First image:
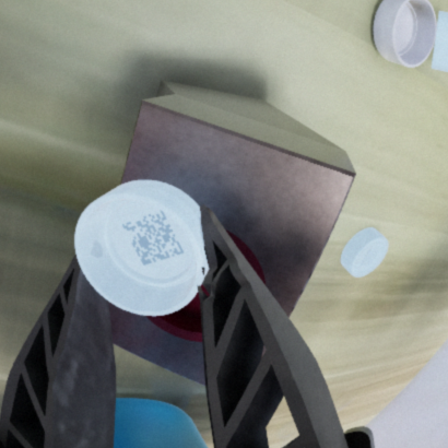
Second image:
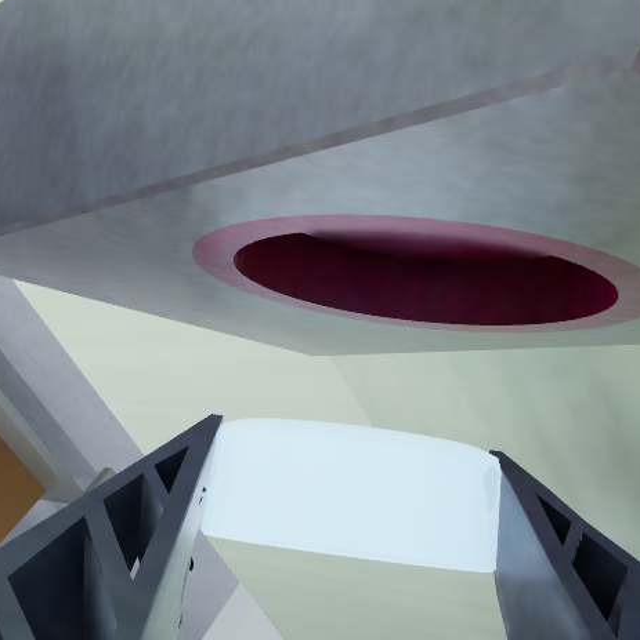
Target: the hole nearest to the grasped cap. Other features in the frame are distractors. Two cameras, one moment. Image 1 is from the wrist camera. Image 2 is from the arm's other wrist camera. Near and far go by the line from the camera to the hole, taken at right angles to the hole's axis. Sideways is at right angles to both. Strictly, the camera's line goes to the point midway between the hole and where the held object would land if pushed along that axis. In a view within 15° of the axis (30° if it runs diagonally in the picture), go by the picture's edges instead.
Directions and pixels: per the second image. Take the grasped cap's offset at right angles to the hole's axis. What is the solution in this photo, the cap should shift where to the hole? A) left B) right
B
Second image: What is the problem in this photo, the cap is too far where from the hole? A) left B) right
A
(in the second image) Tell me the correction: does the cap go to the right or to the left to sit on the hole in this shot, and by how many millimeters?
To the right, 4.8 millimeters
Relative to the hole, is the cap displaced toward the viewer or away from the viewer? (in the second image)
Away from the viewer
